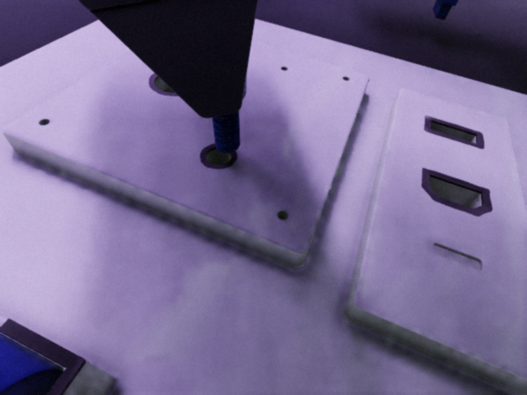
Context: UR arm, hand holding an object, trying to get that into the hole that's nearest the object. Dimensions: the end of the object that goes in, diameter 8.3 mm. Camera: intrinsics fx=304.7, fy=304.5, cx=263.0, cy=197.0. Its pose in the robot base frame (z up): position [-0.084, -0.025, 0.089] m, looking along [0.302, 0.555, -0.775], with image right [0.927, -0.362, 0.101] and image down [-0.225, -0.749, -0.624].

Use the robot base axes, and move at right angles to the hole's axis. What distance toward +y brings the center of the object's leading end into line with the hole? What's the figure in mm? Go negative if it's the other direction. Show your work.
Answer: Move to the right ≈ -3.1 mm, along [0.96, -0.28, 0.00]
Move further from the camera ≈ -0.8 mm, along [0.28, 0.96, 0.00]
y: -3.1 × -0.28 + -0.8 × 0.96 = 0.1 mm
Answer: 0.1
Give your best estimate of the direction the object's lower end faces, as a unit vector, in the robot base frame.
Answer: [0.07, 0.00, -1.00]
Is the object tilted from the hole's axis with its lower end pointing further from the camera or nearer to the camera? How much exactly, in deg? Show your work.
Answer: Lower end at (227, 144)
10 mm back along its center line: (226, 121)
If it were straight, that would be at (228, 120)
The difference has a component of 0.5 px nearer to the camera
At about 2.01 px/mm, that's 0.5 / 2.01 = 0.2 mm
Its top leans asin(0.2 / 10) = 1° that way, so its lower end points further from the camera
Answer: 1° further
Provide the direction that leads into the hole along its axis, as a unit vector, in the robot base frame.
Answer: [0.00, 0.00, -1.00]
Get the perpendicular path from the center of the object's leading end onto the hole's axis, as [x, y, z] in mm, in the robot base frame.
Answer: [-3.2, 0.1, 0.0]
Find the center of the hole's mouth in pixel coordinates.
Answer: (218, 155)
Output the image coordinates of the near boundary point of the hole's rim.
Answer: (218, 164)
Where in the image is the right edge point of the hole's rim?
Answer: (231, 155)
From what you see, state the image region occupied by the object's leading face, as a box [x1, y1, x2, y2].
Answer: [215, 136, 240, 153]
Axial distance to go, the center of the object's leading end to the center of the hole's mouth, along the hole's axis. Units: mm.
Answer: 4.3 mm
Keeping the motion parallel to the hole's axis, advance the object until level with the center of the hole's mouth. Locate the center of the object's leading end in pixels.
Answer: (227, 154)
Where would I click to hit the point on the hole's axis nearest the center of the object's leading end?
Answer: (218, 146)
